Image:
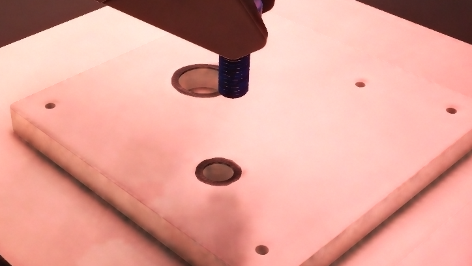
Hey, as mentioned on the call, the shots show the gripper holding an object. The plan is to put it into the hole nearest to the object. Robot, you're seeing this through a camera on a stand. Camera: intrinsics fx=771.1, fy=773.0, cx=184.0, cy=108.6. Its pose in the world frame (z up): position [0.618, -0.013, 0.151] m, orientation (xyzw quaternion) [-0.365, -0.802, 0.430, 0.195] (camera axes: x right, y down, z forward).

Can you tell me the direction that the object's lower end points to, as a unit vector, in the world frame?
[-0.14, -0.10, -0.99]
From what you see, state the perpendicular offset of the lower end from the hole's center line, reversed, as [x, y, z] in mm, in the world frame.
[3.4, -1.6, 0.0]
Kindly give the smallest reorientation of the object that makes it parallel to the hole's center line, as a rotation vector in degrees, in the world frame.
[6, -8, 0]
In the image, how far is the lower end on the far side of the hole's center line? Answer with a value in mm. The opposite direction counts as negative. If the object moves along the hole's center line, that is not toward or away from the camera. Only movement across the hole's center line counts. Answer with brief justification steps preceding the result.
Lower end at (233, 89), hole at (218, 171)
Gap along the axis ≈ 26.4 mm
Pushed straight in, it lands at (230, 168)
Its miss has a component of 3.8 px away from the camera
Scale that way ≈ 2.19 px/mm
Offset = 3.8 / 2.19 = 1.7 mm
So: 1.7
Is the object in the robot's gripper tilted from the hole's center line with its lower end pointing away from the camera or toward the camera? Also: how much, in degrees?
Away, 10°
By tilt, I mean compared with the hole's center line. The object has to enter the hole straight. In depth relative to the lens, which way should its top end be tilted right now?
Away from the lens
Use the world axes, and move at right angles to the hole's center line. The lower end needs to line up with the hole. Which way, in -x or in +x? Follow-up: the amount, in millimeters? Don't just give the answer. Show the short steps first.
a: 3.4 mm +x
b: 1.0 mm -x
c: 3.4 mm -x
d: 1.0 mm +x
Move right ≈ -3.4 mm, along [-0.61, 0.79, 0.00]
Move away from the camera ≈ -1.7 mm, along [-0.79, -0.61, 0.00]
x: -3.4 × -0.61 + -1.7 × -0.79 = 3.4 mm
So: a
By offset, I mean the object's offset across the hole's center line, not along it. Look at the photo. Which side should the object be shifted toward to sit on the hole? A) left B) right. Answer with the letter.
A
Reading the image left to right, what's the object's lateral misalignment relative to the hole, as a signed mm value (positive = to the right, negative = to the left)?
+3.4 mm
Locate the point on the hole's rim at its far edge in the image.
(218, 161)
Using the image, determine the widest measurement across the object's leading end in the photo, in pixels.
30 px
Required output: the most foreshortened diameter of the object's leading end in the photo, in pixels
20 px
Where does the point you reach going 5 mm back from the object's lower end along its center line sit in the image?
(233, 74)
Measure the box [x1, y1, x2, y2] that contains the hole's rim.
[202, 161, 233, 181]
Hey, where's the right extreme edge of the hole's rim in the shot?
(233, 171)
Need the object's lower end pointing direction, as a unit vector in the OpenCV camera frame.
[0.02, 0.73, 0.69]
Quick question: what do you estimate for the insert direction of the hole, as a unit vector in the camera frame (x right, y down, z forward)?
[0.00, 0.83, 0.55]
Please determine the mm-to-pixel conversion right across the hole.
3.5
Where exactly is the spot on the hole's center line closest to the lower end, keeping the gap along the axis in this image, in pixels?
(220, 92)
